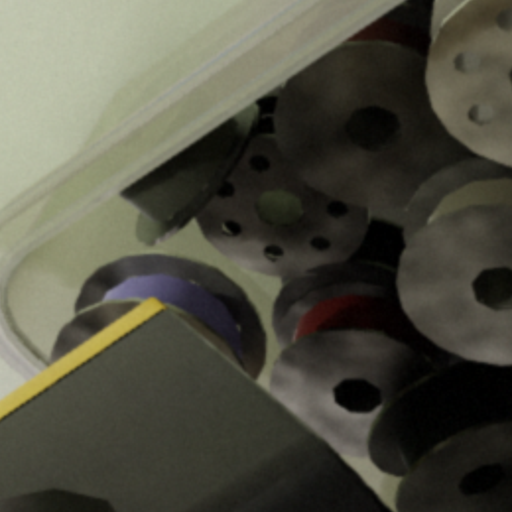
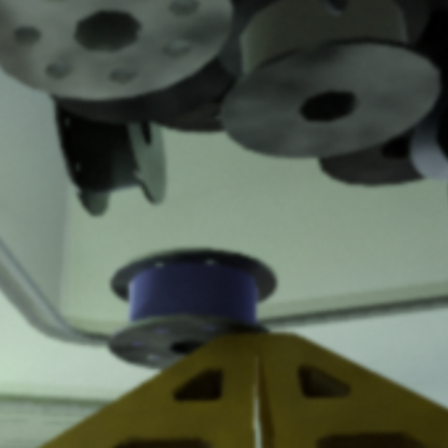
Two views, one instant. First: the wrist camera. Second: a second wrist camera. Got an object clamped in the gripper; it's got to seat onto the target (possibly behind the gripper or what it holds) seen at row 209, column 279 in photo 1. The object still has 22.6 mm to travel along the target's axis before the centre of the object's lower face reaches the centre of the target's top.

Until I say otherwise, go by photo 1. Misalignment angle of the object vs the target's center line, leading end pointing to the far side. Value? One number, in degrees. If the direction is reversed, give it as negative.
+4

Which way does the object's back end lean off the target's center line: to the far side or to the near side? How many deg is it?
4 deg to the near side

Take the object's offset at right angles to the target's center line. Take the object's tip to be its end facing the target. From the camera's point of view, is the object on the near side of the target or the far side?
The far side.

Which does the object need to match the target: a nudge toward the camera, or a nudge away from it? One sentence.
It needs a nudge toward the camera.

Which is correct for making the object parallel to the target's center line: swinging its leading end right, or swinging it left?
Left

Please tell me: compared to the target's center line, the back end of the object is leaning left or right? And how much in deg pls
4 deg left

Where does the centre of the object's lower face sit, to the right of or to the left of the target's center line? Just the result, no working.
Left
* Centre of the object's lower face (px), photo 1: [169, 332]
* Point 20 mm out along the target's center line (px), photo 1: [253, 326]
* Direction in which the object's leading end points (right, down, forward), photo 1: [0.26, -0.48, 0.84]
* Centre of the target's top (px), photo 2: [218, 90]
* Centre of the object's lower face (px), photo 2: [193, 281]
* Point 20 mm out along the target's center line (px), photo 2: [234, 237]
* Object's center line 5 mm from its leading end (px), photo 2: [192, 319]
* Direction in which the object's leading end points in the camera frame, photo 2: [0.04, -0.96, 0.29]
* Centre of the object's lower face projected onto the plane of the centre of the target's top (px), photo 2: [178, 122]
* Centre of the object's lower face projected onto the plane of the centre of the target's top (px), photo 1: [207, 200]
